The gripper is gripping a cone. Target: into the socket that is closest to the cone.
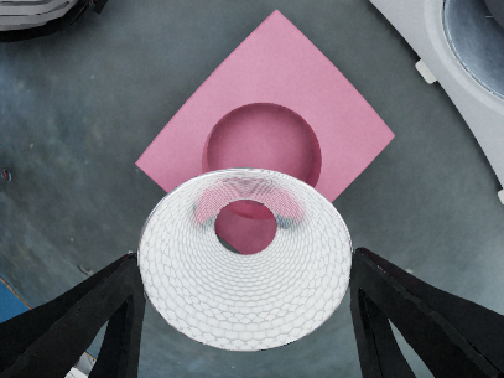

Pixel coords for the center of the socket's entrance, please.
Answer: (262, 163)
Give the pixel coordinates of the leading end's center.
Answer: (245, 227)
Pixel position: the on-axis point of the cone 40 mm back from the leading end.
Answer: (245, 276)
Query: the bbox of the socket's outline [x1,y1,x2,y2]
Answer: [201, 102, 321, 219]
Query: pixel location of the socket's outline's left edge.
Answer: (202, 169)
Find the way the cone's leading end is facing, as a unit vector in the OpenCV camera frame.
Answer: [-0.05, -0.20, 0.98]
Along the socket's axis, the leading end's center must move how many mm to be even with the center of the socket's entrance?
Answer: Hard to tell from nearly end-on: roughly 4 to 17 mm. A look from the side would settle it.
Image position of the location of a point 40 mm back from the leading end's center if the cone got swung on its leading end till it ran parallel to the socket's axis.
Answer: (246, 279)
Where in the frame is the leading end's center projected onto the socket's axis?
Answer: (263, 167)
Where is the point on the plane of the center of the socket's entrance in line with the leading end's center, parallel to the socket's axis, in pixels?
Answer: (245, 222)
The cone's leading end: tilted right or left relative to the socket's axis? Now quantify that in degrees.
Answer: 0 degrees
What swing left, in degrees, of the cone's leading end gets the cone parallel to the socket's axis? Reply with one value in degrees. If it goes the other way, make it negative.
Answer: 0
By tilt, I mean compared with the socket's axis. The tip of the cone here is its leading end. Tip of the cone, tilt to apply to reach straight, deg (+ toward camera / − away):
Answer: 2°
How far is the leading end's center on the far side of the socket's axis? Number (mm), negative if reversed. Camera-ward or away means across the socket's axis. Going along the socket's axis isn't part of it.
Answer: 27
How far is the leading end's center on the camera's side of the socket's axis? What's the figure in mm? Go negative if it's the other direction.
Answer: -27
